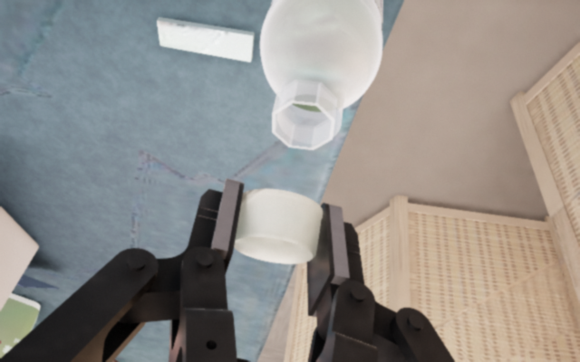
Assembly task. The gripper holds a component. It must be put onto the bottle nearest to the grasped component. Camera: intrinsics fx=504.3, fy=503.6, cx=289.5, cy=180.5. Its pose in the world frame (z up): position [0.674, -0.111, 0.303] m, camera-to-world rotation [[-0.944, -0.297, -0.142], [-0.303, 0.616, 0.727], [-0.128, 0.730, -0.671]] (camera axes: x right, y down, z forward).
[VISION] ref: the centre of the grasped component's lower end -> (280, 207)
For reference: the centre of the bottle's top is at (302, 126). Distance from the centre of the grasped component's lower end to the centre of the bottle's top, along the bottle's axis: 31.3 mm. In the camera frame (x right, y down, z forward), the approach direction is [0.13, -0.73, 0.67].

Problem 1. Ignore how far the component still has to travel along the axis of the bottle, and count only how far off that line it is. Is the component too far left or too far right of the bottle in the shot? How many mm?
Left, 3.1 mm

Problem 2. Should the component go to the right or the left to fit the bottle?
It should go to the right.

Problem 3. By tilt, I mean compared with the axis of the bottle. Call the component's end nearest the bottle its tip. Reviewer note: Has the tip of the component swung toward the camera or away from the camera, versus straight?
The tip has swung 17.1° toward the camera.

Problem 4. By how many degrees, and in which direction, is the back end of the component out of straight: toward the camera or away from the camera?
17.1°, away from the camera

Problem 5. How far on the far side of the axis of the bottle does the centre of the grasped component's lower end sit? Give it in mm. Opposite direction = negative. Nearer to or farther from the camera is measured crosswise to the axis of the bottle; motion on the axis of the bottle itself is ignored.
13.3

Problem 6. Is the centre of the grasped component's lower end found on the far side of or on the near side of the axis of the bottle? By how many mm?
13.3 mm to the far side

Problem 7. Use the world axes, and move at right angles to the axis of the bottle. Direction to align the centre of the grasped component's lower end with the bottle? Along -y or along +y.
-y

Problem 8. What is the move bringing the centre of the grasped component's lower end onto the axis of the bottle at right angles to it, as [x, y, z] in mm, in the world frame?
[-0.6, -13.6, 0.0]

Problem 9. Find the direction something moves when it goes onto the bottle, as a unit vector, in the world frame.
[0.00, 0.00, -1.00]

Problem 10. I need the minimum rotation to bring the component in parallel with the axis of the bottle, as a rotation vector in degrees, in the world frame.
[17, 4, 0]
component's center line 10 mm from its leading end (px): (275, 232)
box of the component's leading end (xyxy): [238, 188, 322, 223]
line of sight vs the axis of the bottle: 41.5°
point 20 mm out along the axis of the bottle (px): (296, 162)
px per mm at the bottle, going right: 2.6
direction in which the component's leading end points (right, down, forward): [0.15, -0.89, 0.42]
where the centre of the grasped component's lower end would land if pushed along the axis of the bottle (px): (291, 149)
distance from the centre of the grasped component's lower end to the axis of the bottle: 13.6 mm
